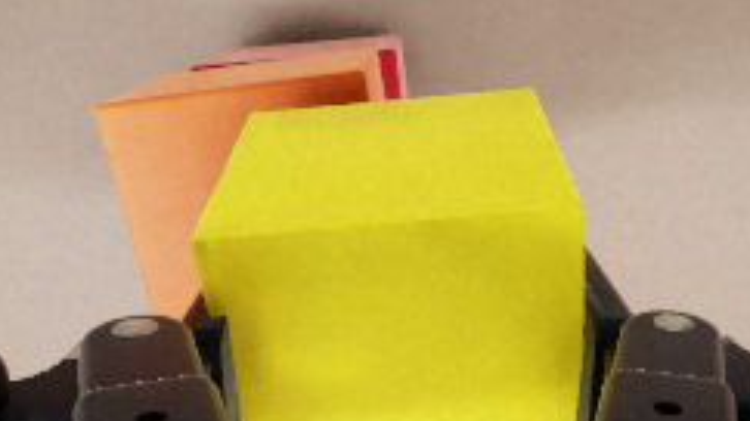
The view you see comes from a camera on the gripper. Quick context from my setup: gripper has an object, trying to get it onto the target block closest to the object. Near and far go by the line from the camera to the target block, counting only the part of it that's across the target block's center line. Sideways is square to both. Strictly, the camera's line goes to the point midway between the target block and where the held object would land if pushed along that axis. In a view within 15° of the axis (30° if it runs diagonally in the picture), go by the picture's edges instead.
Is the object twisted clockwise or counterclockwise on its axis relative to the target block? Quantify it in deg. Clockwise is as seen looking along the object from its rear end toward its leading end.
3° clockwise

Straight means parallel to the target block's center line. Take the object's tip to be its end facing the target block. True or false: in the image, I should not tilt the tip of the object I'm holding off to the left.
True

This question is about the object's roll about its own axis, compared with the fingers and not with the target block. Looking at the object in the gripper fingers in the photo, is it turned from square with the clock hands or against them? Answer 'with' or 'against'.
against

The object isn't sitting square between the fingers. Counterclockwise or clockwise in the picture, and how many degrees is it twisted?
Counterclockwise, 6°

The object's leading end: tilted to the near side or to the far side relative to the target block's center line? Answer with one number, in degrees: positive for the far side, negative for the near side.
-9

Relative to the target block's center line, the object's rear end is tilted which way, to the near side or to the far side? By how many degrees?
9° to the far side
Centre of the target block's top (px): [257, 218]
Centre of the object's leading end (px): [408, 227]
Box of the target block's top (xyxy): [88, 67, 407, 354]
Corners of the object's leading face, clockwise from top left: [249, 111], [534, 86], [542, 324], [300, 348]
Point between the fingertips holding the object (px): [408, 295]
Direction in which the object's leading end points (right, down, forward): [-0.07, -0.52, 0.85]
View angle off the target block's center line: 19°
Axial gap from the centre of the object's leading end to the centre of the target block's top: 6.2 mm
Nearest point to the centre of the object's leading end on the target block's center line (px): [251, 227]
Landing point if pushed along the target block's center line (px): [408, 218]
